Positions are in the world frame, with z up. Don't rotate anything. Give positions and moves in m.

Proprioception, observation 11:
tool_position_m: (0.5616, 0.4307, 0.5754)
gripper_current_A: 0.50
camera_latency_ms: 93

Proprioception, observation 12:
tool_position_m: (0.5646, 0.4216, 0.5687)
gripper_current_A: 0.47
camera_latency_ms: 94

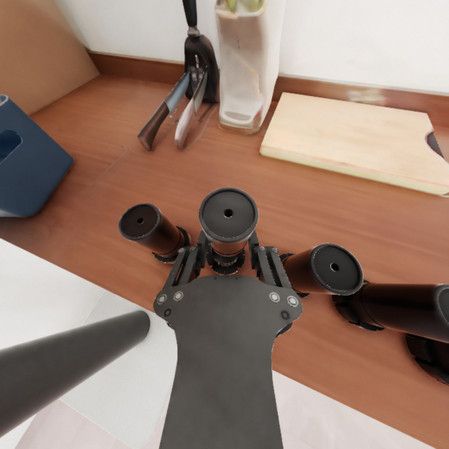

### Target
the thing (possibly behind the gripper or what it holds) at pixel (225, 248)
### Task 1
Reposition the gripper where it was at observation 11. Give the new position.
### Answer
(0.5616, 0.4307, 0.5754)
